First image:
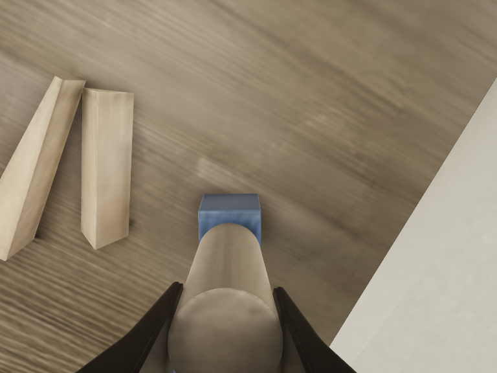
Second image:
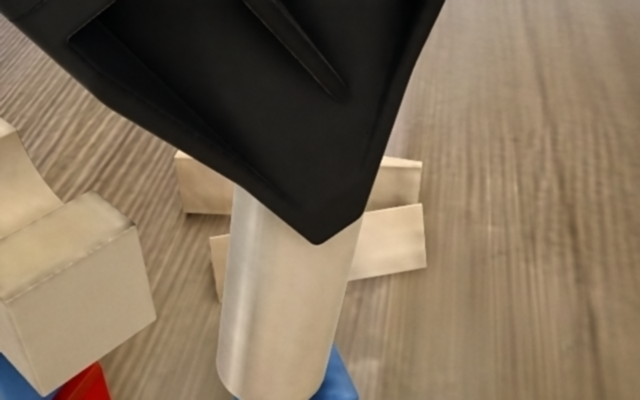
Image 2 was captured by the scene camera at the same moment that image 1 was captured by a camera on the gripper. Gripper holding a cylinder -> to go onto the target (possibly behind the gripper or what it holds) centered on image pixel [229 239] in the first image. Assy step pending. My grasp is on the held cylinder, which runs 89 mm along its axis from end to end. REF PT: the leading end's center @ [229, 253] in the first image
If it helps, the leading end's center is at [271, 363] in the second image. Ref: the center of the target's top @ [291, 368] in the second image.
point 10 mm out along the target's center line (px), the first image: [229, 247]
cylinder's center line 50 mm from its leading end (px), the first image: [227, 291]
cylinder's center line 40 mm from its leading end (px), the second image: [290, 253]
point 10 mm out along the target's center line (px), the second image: [290, 345]
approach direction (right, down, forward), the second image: [0.00, 0.76, 0.65]
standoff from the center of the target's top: 4.1 mm
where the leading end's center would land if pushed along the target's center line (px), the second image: [271, 373]
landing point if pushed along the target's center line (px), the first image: [229, 250]
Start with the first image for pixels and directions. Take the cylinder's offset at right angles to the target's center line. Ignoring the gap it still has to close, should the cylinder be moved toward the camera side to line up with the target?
Yes
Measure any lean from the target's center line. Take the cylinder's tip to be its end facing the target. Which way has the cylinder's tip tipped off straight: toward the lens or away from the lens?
Away from the lens, by 9°.
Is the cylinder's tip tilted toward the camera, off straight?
No.
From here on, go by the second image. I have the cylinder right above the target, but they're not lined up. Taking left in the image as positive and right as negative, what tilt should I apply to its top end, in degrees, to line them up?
9°
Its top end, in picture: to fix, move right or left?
left
